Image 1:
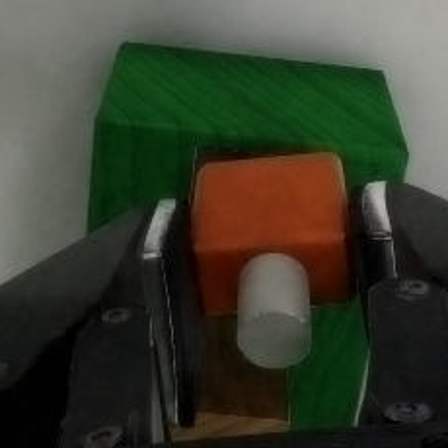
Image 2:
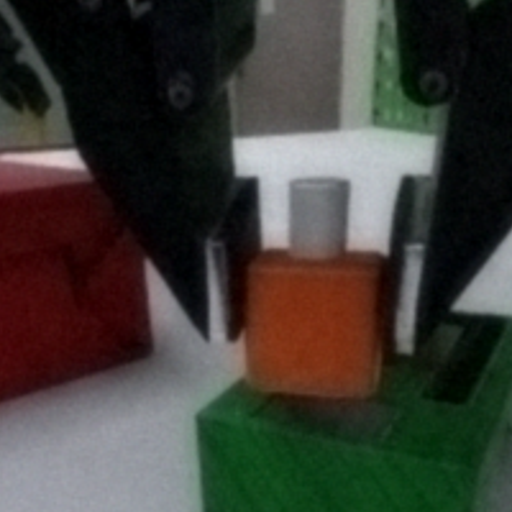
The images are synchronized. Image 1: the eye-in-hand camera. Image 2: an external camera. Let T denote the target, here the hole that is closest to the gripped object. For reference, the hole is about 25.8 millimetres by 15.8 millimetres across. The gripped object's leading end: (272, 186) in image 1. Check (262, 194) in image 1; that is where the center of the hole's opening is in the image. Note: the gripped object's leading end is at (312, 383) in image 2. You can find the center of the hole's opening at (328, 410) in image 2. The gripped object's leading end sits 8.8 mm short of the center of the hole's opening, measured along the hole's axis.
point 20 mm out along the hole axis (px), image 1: (263, 264)
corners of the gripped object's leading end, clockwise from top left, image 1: (199, 160), (336, 147), (342, 212), (209, 224)
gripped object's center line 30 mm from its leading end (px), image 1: (274, 309)
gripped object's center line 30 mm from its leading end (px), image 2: (318, 218)
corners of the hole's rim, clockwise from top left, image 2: (252, 415), (285, 385), (404, 405), (380, 440)
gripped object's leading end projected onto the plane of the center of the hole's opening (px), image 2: (312, 424)
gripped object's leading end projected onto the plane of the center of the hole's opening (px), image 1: (271, 159)
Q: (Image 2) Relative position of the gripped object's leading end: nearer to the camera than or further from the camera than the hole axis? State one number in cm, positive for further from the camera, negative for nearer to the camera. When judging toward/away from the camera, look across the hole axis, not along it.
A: -0.7
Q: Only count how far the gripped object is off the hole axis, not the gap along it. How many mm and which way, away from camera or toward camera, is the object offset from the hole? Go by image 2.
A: 7 mm toward the camera.
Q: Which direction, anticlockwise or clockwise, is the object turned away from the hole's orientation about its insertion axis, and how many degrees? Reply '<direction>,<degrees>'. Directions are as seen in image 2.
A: anticlockwise,14
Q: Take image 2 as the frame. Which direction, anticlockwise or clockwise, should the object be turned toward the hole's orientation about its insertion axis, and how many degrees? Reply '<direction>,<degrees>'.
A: clockwise,14
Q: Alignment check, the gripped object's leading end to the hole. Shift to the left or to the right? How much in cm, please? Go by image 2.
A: right, 0.3 cm
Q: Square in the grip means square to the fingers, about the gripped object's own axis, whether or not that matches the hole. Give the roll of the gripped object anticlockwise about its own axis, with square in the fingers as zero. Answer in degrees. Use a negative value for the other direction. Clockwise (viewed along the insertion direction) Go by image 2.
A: 0
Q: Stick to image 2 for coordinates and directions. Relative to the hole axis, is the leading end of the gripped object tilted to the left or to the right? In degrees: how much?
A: left, 1 degree
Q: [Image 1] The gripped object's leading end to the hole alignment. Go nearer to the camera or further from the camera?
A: further
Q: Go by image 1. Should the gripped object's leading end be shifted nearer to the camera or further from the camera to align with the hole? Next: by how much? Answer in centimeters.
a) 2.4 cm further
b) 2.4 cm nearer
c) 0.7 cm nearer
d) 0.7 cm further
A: d
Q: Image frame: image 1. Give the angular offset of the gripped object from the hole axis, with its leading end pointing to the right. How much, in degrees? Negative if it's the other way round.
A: +1
